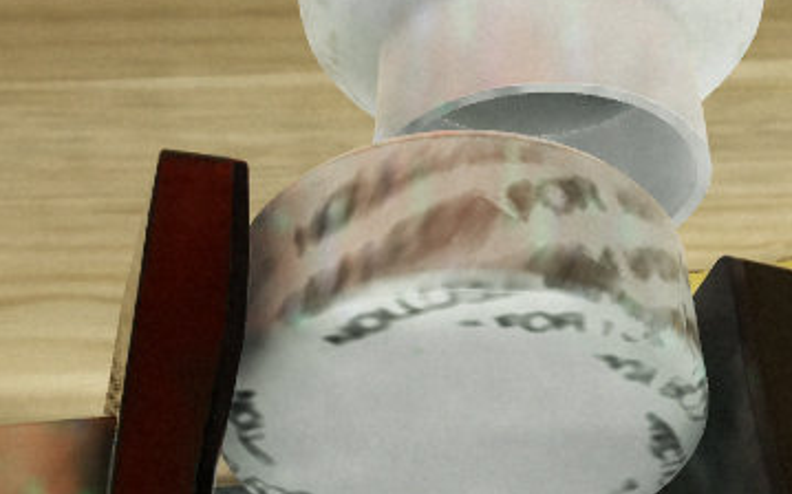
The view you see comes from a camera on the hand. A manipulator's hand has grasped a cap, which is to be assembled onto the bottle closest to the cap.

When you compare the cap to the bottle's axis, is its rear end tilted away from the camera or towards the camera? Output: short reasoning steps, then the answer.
Leading end at [462, 274]
10 mm back along its center line: [464, 368]
If it were straight, that would be at [464, 377]
The difference has a component of 8.2 px towards the camera
At about 5.42 px/mm, that's 8.2 / 5.42 = 1.5 mm
Its rear end leans asin(1.5 / 10) = 9° that way, so its leading end points away from the camera
=> towards
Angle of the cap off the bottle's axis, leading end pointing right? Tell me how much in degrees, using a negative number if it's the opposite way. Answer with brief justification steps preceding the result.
Leading end at [462, 274]
10 mm back along its center line: [464, 368]
If it were straight, that would be at [464, 377]
The difference has a component of 1.5 px right
At about 12.06 px/mm, that's 1.5 / 12.06 = 0.1 mm
Its rear end leans asin(0.1 / 10) = 1° that way, so its leading end points left
=> -1
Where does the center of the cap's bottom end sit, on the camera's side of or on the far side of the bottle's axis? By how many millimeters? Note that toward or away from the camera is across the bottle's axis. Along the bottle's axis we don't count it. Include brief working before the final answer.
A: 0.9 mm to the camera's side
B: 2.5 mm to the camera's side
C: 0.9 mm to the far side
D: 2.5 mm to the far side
Leading end at [462, 274], bottle at [541, 185]
Gap along the axis ≈ 10.5 mm
Pushed straight on, it lands at [460, 172]
Its miss has a component of 15.3 px towards the camera
Scale that way ≈ 6.06 px/mm
Offset = 15.3 / 6.06 = 2.5 mm
=> B
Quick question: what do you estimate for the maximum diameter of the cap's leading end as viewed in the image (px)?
447
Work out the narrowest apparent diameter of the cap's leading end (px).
279
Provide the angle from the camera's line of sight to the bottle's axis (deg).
57
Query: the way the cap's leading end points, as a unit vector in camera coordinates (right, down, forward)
[-0.06, -0.76, 0.65]
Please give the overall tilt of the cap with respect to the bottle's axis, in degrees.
9
